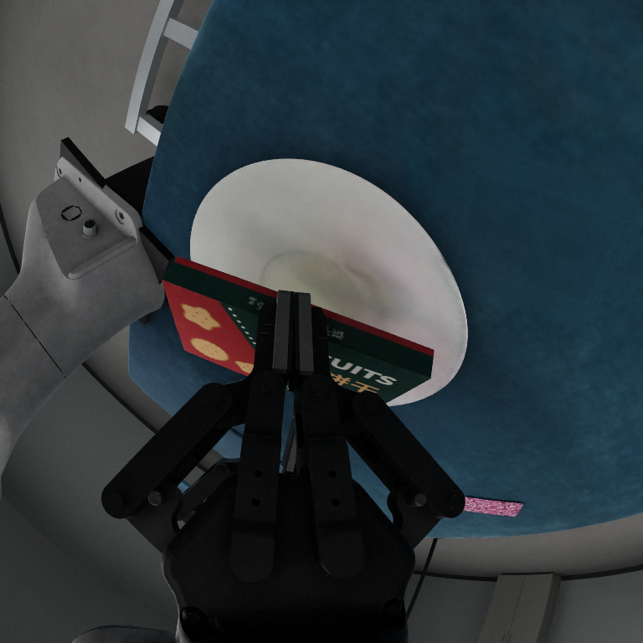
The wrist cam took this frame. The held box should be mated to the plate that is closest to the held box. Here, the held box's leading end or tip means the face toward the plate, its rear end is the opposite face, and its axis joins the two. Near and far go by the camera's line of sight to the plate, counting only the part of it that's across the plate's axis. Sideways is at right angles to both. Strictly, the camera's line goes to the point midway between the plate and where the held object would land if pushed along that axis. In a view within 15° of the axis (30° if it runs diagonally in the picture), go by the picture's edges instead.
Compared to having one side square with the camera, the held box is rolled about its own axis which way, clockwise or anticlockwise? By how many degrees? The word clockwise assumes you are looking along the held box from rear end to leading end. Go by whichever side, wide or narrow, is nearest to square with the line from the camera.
anticlockwise, 1°
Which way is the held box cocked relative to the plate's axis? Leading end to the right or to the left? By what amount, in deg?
left, 13°
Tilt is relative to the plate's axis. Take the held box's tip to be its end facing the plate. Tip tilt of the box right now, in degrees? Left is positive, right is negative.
+13°
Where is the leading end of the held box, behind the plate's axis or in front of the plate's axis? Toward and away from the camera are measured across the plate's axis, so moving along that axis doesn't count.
in front
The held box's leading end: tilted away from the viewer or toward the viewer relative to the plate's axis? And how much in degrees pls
toward, 8°
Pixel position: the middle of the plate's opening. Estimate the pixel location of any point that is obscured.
[308, 315]
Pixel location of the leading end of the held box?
[290, 339]
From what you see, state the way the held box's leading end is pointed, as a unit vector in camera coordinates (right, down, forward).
[0.28, -0.81, 0.52]
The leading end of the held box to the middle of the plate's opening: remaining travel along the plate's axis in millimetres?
33.6 mm
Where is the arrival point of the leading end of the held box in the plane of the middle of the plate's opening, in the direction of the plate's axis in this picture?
[313, 306]
